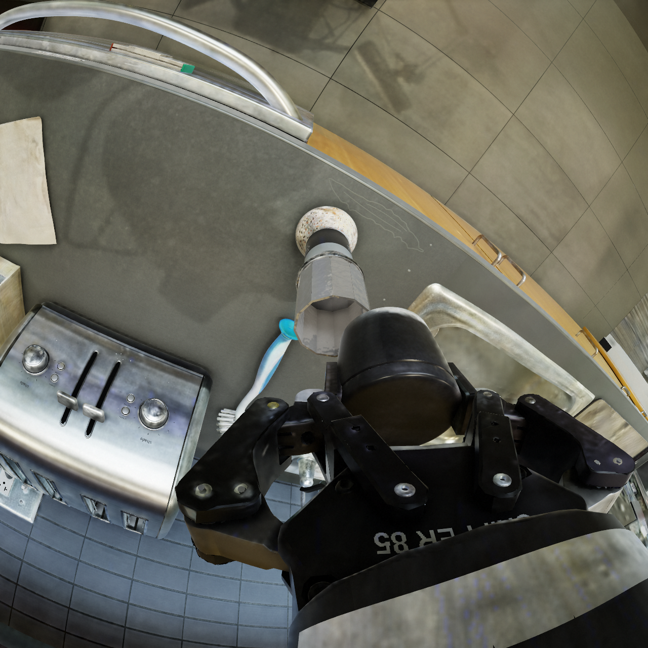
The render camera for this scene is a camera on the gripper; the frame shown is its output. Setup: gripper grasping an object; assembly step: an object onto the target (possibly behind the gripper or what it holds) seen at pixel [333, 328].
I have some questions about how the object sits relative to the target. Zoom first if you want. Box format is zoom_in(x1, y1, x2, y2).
zoom_in(260, 210, 550, 500)
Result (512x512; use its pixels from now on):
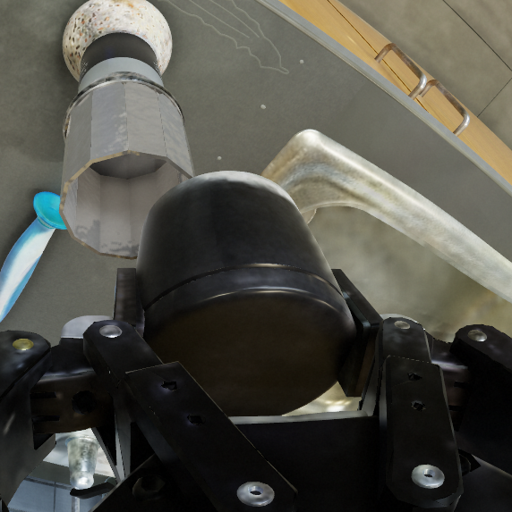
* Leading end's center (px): (221, 234)
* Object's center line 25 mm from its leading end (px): (230, 293)
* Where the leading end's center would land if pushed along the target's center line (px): (211, 190)
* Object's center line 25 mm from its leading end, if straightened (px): (234, 294)

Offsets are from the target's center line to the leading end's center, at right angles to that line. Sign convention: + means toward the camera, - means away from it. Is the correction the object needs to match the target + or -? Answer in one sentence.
The correction is -.

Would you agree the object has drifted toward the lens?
Yes

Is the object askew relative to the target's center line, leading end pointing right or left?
Right

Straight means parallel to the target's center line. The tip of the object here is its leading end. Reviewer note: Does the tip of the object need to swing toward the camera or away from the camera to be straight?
The tip needs to swing 2° toward the camera.
